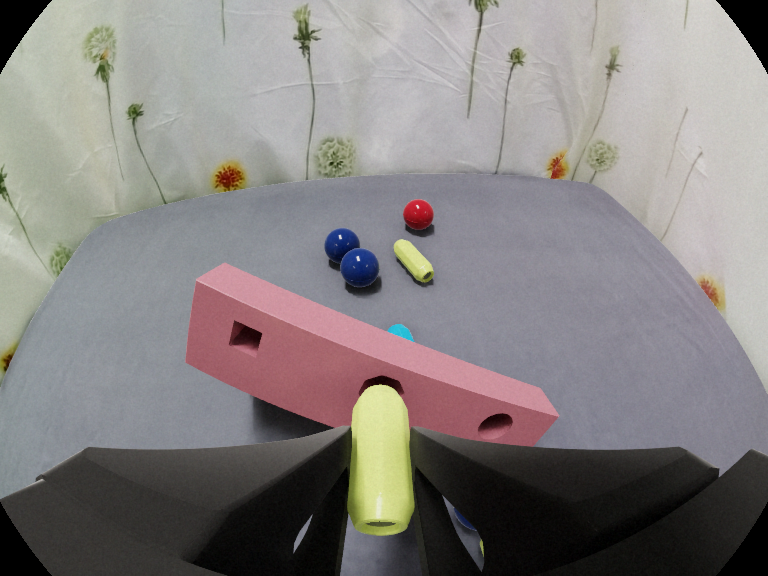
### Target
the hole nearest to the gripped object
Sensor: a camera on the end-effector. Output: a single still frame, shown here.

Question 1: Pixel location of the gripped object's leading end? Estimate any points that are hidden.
(380, 397)

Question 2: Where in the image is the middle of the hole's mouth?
(381, 393)

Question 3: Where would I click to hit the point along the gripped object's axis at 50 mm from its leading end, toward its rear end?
(380, 523)

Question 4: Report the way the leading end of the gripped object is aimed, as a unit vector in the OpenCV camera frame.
[-0.01, -0.40, 0.91]

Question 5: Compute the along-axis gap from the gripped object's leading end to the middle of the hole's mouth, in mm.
15.8 mm

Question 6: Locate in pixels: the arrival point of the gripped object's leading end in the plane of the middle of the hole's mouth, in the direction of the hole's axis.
(380, 373)

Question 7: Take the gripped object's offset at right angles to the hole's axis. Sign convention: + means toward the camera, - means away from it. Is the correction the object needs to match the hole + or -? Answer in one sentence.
The correction is -.

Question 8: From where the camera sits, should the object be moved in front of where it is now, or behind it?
behind

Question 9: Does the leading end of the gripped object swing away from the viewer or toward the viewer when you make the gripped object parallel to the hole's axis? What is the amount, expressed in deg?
Away, 5°
